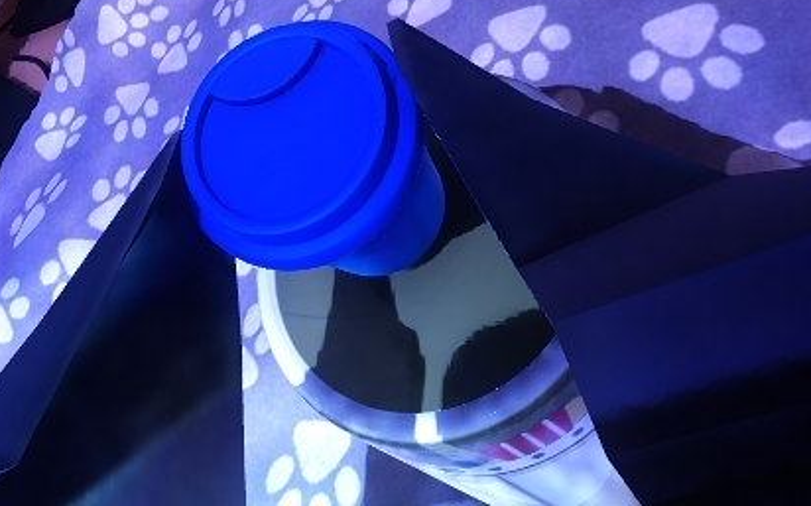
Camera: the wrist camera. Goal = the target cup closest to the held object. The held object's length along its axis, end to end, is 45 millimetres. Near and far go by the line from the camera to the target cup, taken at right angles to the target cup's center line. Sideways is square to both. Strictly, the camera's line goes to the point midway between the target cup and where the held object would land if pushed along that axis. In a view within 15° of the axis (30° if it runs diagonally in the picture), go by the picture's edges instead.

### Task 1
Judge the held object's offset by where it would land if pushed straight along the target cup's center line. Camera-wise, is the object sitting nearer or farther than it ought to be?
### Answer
farther
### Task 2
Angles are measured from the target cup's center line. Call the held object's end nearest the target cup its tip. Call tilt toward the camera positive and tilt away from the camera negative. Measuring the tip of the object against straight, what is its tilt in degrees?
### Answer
-14°
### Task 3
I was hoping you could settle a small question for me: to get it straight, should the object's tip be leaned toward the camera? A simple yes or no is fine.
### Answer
Yes
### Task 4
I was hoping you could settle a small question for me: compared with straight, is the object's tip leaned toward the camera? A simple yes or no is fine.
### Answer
No
